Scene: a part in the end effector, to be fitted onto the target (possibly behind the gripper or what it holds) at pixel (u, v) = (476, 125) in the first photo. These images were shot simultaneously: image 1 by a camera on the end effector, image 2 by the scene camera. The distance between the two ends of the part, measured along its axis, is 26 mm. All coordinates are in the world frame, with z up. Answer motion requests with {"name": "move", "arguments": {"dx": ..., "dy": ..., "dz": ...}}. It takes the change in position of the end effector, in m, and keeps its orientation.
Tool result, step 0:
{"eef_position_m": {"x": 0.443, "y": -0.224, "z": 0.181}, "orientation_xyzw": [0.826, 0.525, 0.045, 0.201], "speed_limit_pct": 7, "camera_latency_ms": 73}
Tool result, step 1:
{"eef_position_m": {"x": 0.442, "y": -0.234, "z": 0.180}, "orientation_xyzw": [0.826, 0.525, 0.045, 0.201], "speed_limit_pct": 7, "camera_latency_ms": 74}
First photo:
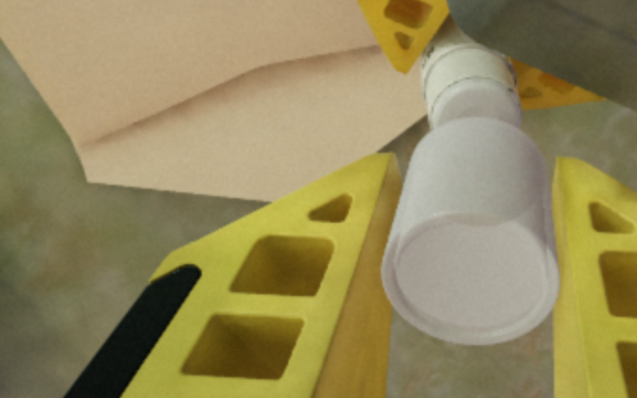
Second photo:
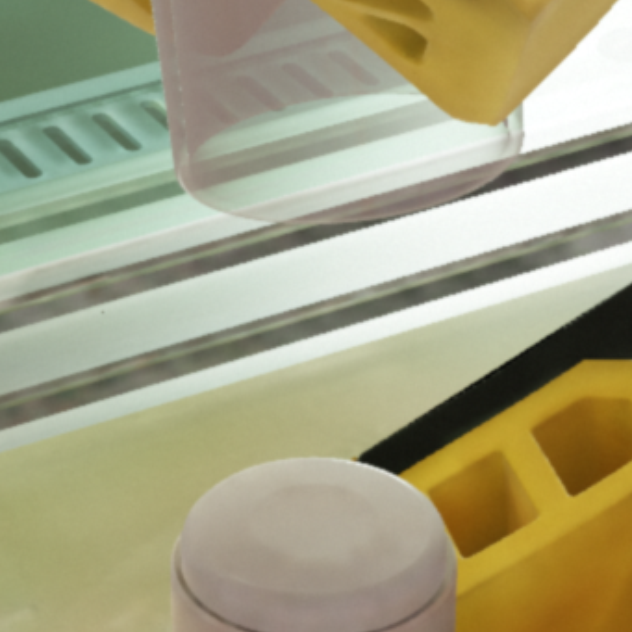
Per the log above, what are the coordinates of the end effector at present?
{"x": 0.442, "y": -0.234, "z": 0.180}
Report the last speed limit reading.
7%
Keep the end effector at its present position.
{"name": "move", "arguments": {"dx": 0.000, "dy": 0.000, "dz": 0.000}}
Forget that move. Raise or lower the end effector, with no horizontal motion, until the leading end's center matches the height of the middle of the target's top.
{"name": "move", "arguments": {"dx": 0.000, "dy": 0.000, "dz": -0.028}}
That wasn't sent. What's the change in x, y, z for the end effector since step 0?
{"x": -0.001, "y": -0.010, "z": -0.001}
